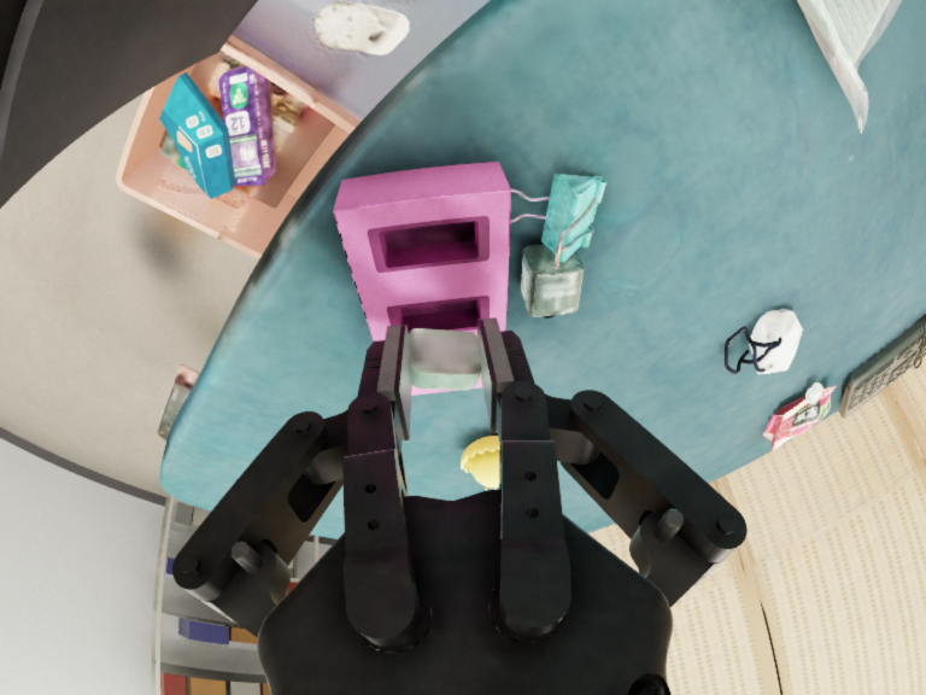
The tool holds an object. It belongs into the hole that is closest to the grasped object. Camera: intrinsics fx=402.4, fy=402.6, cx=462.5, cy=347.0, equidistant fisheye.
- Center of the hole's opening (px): (439,317)
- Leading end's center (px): (441,338)
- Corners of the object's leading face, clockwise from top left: (409,327), (476,331), (471,348), (407,344)
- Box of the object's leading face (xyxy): [407, 327, 476, 348]
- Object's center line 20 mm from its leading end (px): (445,379)
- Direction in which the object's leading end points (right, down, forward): [-0.10, -0.75, 0.66]
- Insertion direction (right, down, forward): [-0.11, -0.77, 0.62]
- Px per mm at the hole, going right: 2.5
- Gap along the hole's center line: 8.3 mm
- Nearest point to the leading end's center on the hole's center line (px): (441,333)
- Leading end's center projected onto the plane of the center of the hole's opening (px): (440,322)
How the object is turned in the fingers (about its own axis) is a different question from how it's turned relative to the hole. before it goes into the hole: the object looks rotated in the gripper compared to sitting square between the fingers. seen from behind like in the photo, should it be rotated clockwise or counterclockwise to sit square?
counterclockwise
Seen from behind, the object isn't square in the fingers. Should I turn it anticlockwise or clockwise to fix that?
anticlockwise
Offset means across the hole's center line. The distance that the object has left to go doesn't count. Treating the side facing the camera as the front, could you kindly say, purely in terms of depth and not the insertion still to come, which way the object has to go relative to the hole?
Toward the front
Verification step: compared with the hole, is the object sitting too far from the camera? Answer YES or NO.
YES
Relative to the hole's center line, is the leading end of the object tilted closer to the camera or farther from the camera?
Farther
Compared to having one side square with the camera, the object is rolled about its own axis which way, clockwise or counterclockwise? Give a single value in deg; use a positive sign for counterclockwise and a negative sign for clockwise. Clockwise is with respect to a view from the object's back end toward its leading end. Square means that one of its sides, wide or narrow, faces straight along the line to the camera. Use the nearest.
-11.9
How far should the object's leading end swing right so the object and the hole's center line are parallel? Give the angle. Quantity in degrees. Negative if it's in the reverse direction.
-0.6
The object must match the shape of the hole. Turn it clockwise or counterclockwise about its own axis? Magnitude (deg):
Counterclockwise, 13.9°
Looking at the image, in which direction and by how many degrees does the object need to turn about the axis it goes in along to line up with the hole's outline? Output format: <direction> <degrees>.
counterclockwise 13.9
